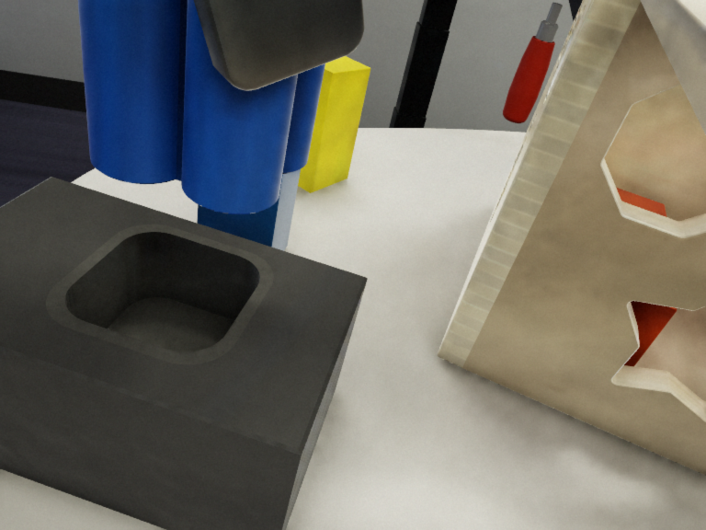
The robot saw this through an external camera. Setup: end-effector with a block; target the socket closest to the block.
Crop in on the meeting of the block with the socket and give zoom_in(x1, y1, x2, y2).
zoom_in(20, 0, 440, 420)
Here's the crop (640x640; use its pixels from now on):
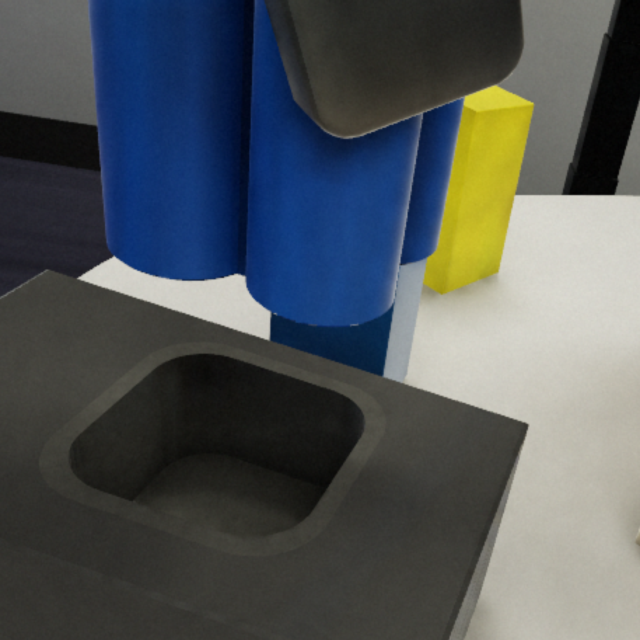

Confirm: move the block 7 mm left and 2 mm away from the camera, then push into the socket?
Yes. It's already straight, so go ahead.
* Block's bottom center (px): (286, 241)
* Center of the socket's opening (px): (228, 434)
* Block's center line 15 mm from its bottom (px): (293, 129)
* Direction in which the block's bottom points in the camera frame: [-0.21, 0.79, 0.58]
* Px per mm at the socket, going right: 6.7
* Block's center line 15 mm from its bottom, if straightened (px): (292, 129)
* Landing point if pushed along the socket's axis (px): (276, 442)
